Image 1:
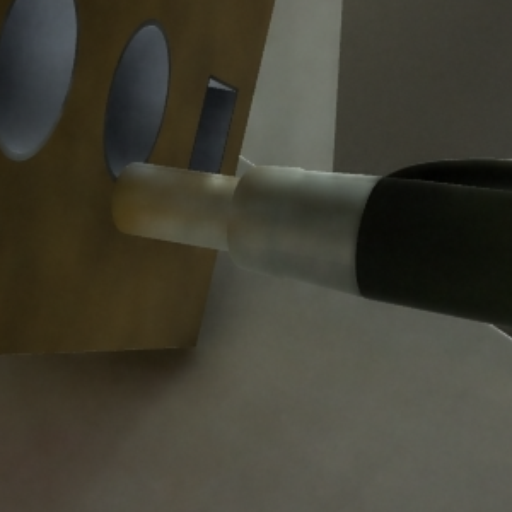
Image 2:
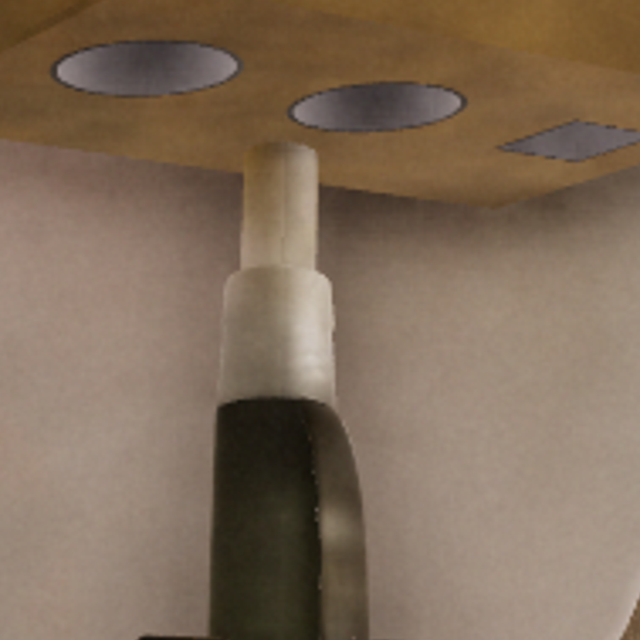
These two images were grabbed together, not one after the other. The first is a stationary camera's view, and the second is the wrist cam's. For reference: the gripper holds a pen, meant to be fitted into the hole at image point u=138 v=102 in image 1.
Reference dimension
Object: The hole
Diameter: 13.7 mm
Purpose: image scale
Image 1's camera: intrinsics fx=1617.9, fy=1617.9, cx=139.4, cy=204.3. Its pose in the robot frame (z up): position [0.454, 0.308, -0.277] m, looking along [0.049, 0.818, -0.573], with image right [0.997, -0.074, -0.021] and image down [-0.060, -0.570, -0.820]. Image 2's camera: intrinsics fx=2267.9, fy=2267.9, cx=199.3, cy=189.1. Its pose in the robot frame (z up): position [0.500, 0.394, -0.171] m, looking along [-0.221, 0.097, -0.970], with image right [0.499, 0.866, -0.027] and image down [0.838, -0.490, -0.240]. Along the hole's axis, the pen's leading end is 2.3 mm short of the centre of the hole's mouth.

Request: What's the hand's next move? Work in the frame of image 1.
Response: Tilt the pen's rear end 3 degrees down in the image and 6 degrees away from the camera, pivoting on its leading end. Shift the pen 8.1 mm up in the image and 4.0 mm away from the camera. Then guide it straight in.
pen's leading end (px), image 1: x=126, y=197
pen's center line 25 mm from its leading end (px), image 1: x=410, y=243
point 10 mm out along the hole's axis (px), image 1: x=246, y=125
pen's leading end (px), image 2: x=280, y=153
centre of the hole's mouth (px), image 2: x=376, y=108
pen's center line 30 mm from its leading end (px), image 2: x=278, y=507
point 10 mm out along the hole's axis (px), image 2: x=384, y=227
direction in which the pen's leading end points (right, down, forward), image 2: [0.02, -0.94, 0.35]
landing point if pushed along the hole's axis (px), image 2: x=279, y=126
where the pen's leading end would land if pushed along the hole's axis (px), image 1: x=102, y=191
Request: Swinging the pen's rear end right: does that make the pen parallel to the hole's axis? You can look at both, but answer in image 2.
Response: yes
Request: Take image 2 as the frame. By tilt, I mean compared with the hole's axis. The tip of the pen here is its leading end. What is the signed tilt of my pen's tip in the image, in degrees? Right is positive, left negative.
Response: 3°
